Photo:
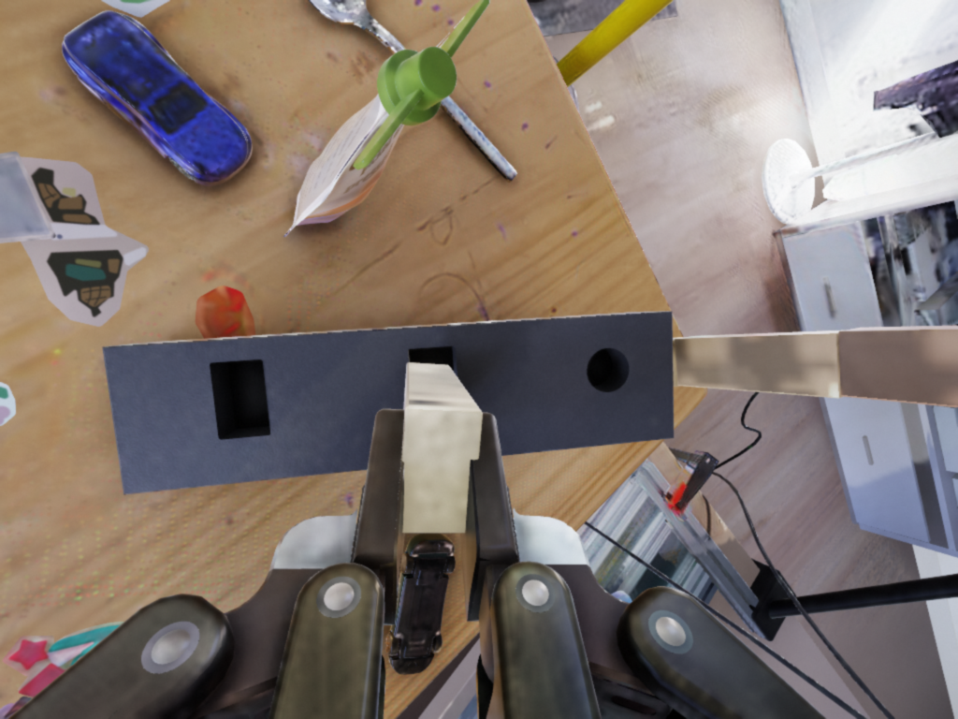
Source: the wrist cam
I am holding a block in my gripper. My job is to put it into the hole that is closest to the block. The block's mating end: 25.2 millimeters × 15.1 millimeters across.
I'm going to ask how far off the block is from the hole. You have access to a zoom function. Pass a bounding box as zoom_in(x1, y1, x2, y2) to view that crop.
zoom_in(300, 310, 520, 530)
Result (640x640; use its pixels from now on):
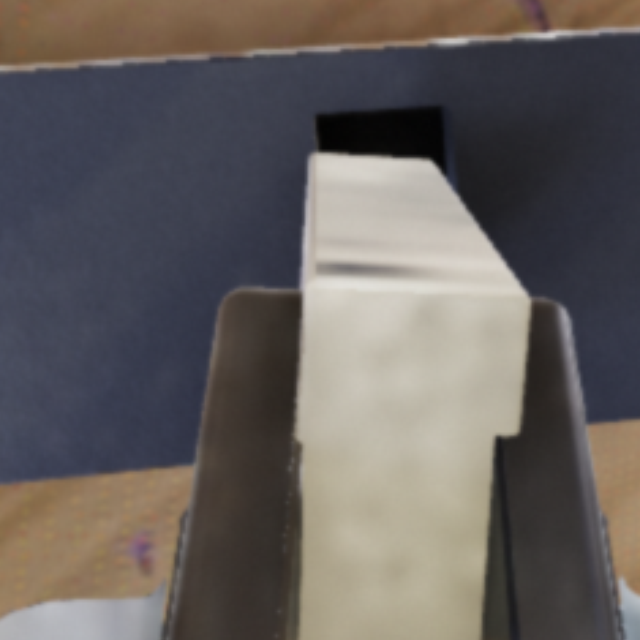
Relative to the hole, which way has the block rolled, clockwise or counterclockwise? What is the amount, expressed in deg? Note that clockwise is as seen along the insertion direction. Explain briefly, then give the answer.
Across its leading end, its midline runs from (302,253) to (426,260)
Matched to the hole, that would run from (302,262) to (426,251)
So it's rolled about 8° clockwise
Final answer: 8° clockwise
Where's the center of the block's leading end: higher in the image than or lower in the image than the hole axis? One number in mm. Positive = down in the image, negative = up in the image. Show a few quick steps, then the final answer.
Leading end at (365,256), hole at (390,216)
Gap along the axis ≈ 10.9 mm
Pushed straight in, it lands at (362,241)
Its miss has a component of 25.2 px down in the image
Scale that way ≈ 7.59 px/mm
Offset = 25.2 / 7.59 = 3.3 mm
Final answer: +3.3
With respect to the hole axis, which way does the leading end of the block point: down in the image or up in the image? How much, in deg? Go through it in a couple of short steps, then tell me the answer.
Leading end at (365,256)
50 mm back along its center line: (388,375)
If it were straight, that would be at (380,362)
The difference has a component of 13.9 px down in the image
At about 11.49 px/mm, that's 13.9 / 11.49 = 1.2 mm
Its back end leans asin(1.2 / 50) = 1° that way, so its leading end points up in the image
Final answer: 1° up
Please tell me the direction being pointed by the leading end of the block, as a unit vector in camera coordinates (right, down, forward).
[-0.16, -0.12, 0.98]
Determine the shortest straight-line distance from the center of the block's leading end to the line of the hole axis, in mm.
4.9
